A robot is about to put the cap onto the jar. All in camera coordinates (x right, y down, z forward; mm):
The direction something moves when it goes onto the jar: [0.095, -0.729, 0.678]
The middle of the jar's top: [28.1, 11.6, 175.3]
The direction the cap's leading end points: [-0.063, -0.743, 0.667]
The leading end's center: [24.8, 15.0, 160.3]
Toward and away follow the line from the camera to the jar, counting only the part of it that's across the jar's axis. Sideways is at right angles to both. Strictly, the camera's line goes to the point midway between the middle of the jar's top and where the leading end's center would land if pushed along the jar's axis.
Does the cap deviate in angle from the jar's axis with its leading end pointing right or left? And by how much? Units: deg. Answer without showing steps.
9° left
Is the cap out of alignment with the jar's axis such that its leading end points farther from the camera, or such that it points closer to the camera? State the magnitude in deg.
2° closer
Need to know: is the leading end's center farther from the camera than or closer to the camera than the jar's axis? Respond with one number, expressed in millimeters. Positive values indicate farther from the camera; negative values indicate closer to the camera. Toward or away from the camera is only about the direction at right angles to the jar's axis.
-8.9
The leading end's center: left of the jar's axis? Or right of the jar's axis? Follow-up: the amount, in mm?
1.0 mm left
